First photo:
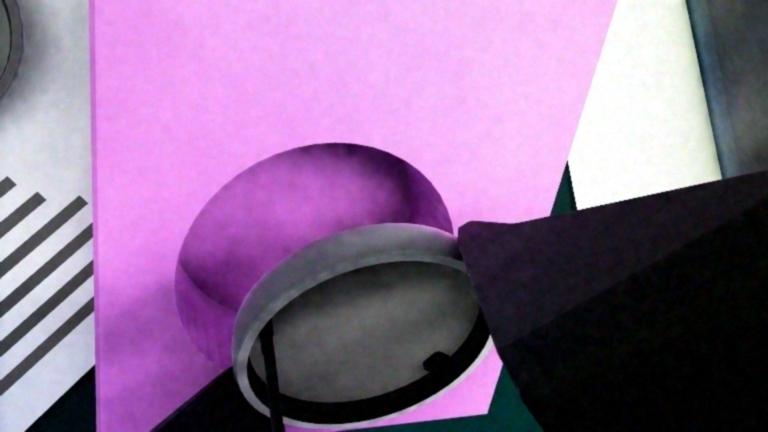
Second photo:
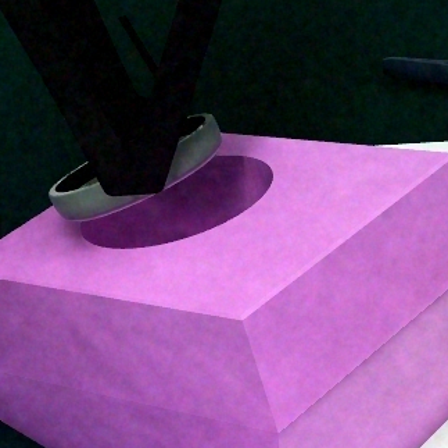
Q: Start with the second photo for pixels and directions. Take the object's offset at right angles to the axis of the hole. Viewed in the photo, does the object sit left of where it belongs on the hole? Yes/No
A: Yes

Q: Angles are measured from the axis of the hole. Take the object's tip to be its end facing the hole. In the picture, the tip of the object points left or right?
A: right

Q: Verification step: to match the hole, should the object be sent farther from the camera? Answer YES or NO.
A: YES

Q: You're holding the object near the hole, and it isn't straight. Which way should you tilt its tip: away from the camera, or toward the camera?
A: away

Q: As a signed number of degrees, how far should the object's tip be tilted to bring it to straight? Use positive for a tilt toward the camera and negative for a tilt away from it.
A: -11°

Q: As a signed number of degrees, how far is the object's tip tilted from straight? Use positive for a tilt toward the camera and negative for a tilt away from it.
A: +11°
